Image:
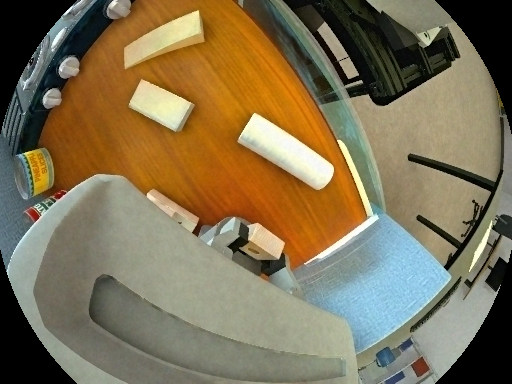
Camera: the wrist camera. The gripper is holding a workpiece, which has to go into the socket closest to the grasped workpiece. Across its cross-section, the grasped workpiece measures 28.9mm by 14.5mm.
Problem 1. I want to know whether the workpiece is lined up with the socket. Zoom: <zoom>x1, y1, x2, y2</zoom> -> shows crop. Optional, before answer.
<zoom>200, 200, 300, 300</zoom>
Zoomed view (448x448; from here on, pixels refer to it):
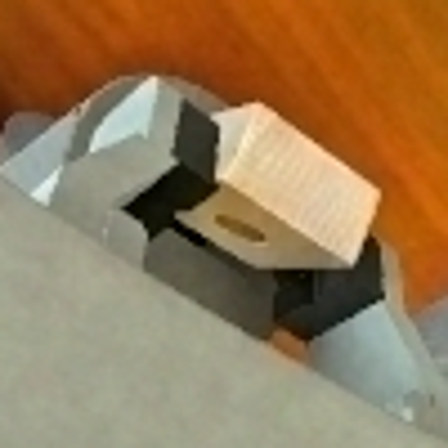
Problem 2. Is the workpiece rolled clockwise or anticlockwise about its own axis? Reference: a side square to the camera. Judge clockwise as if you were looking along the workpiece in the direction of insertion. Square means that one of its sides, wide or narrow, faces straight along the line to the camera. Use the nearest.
Clockwise
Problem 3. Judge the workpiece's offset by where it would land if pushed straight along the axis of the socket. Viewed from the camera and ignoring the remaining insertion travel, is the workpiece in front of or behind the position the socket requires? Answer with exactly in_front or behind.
in_front
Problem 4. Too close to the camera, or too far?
Too close.
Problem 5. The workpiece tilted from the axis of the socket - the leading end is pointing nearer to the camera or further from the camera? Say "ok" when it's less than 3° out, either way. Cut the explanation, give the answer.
Further
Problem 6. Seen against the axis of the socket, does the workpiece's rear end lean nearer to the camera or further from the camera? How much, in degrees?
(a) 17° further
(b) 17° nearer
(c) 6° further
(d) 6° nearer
b
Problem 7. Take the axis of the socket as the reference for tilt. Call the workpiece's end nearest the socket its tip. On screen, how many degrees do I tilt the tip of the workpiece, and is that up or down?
12°, down
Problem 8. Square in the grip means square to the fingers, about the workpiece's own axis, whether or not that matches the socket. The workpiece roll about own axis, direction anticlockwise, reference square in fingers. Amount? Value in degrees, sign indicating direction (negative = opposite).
1
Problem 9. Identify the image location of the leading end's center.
(211,198)
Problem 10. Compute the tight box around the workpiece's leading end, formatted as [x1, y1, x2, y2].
[133, 124, 282, 268]
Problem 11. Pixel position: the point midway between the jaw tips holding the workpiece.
(253,184)
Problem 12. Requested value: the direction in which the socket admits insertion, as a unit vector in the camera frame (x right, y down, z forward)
[-0.67, 0.53, 0.53]
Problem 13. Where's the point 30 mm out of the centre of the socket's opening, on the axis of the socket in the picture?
(306,148)
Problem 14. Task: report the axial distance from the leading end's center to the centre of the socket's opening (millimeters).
7
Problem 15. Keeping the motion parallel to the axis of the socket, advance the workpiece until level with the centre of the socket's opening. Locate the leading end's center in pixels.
(189,210)
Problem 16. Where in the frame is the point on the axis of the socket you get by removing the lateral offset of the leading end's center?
(219,196)
